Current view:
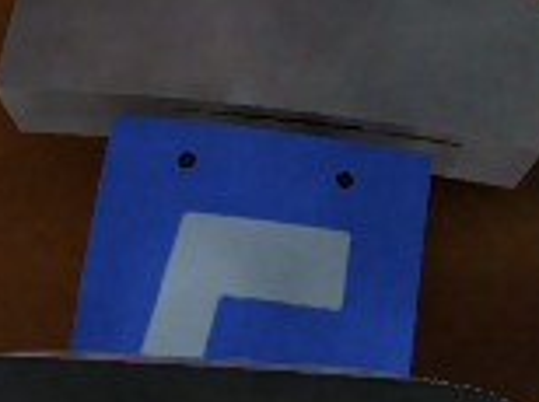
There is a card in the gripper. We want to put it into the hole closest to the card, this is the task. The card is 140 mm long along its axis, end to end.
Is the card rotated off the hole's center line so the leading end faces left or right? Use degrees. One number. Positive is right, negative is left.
-1

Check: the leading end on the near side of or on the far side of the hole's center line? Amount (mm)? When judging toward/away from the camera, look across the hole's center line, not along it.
near side, 3 mm
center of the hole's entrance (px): (305, 122)
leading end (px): (271, 127)
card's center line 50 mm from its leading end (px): (247, 324)
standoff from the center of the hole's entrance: 4 mm
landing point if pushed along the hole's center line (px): (273, 112)
